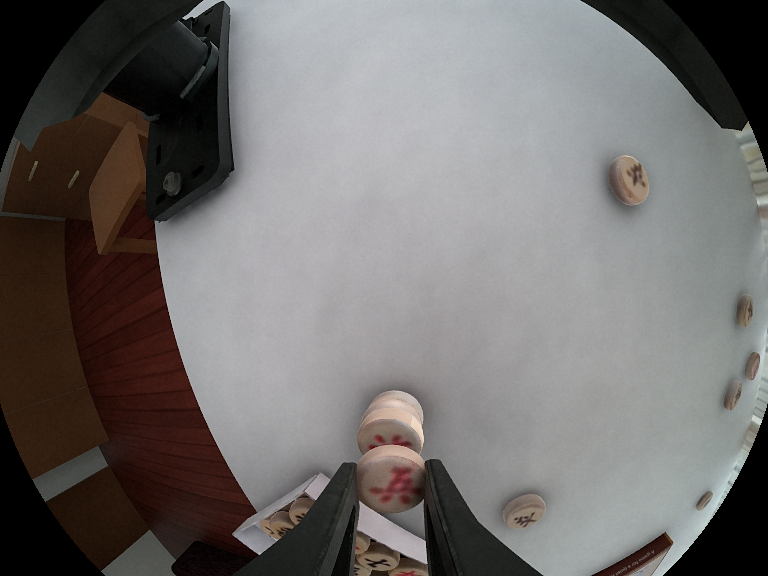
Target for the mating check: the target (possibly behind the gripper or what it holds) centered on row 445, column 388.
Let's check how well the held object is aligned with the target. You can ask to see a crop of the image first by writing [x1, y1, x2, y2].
[330, 410, 450, 530]
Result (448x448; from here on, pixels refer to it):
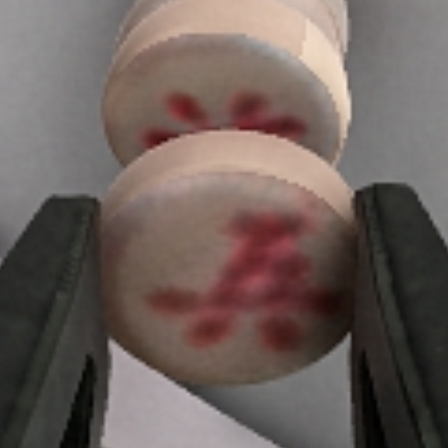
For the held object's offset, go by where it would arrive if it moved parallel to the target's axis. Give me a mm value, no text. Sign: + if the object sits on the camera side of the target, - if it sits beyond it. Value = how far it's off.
-5
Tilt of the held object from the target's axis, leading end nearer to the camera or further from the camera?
further
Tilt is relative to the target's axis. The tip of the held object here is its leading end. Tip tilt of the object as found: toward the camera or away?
As found, the tip is tilted 12° away from the camera.
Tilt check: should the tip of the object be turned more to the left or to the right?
right
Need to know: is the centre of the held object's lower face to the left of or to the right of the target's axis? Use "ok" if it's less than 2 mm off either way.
right
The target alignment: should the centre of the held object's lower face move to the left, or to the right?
left
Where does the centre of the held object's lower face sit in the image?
[229, 237]
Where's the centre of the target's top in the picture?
[220, 133]
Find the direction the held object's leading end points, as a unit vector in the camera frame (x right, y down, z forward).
[0.04, 0.14, 0.99]
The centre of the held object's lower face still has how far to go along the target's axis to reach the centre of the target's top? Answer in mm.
11 mm
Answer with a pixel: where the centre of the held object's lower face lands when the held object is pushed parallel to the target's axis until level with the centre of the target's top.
[241, 175]
